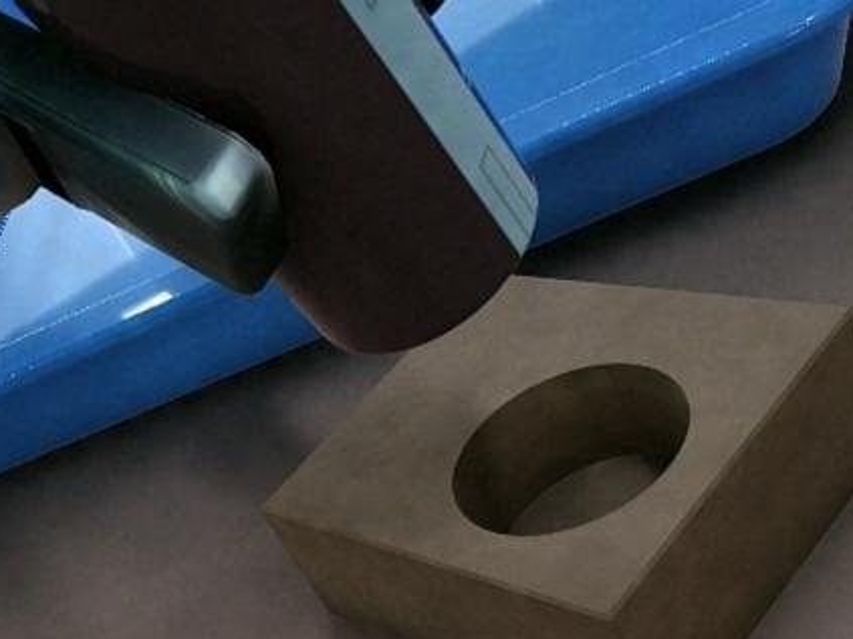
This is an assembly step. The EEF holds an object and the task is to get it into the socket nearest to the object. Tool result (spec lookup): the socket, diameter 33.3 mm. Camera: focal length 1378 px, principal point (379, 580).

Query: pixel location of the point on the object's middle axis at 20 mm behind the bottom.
(330, 132)
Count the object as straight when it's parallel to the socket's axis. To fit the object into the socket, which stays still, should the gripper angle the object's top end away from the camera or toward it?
Angle the top end 11 degrees away from the camera.
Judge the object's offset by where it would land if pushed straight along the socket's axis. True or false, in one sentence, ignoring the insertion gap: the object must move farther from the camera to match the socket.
True, it must move farther from the camera.
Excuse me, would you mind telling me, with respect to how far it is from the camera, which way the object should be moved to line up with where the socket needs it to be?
Farther from the camera
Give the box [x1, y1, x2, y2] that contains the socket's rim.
[452, 363, 690, 536]
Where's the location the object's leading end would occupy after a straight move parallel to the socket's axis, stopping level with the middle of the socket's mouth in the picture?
(534, 473)
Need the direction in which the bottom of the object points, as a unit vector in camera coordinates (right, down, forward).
[0.52, 0.46, 0.72]
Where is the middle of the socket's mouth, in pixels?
(567, 445)
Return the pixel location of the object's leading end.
(424, 252)
